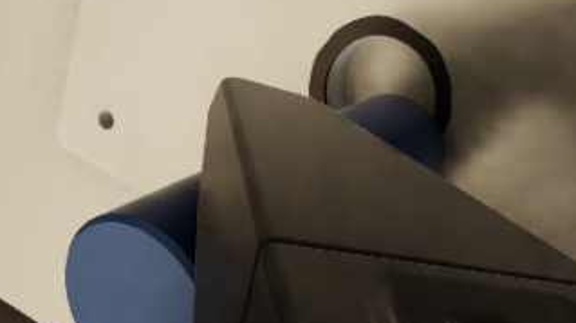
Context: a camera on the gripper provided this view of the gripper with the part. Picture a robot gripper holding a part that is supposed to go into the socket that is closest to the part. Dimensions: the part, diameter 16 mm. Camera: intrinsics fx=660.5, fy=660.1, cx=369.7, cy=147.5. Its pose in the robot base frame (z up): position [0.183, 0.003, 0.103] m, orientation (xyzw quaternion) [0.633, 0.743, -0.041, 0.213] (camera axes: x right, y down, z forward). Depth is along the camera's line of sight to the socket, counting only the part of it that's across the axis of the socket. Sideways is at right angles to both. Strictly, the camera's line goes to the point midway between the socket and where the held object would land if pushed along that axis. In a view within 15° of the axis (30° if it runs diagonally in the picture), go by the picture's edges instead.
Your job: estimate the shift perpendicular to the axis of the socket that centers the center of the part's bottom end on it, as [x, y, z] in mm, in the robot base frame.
[-6.8, -3.7, 0.0]
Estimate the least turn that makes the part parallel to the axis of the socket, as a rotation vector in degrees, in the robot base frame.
[-4, -4, 0]
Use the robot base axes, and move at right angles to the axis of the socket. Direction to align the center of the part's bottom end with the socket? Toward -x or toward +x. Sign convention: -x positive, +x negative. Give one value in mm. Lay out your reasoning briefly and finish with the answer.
Move toward the bottom of the picture ≈ -7.7 mm, along [0.82, 0.58, 0.00]
Move away from the viewer ≈ -0.9 mm, along [0.58, -0.82, 0.00]
x: -7.7 × 0.82 + -0.9 × 0.58 = -6.8 mm
=> 6.8
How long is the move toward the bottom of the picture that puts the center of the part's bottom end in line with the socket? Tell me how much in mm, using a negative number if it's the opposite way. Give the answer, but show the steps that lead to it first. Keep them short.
Leading end at (393, 148), socket at (377, 96)
Gap along the axis ≈ 1.5 mm
Pushed straight in, it lands at (396, 146)
Its miss has a component of 53.4 px toward the bottom of the picture
Scale that way ≈ 6.98 px/mm
Offset = 53.4 / 6.98 = 7.7 mm
=> -7.7
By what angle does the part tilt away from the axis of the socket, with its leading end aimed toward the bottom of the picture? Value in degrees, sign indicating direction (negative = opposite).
-1
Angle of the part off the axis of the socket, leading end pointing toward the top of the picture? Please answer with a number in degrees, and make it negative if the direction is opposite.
1
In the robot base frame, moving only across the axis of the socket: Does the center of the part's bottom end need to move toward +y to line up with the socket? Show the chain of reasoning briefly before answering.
Move toward the bottom of the picture ≈ -7.7 mm, along [0.82, 0.58, 0.00]
Move away from the viewer ≈ -0.9 mm, along [0.58, -0.82, 0.00]
y: -7.7 × 0.58 + -0.9 × -0.82 = -3.7 mm
=> No
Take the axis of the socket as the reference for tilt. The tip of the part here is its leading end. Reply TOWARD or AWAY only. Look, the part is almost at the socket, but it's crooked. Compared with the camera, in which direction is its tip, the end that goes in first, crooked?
TOWARD
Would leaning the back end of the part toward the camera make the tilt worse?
No
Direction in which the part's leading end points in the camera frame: [0.44, -0.26, 0.86]
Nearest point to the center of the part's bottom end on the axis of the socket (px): (374, 97)
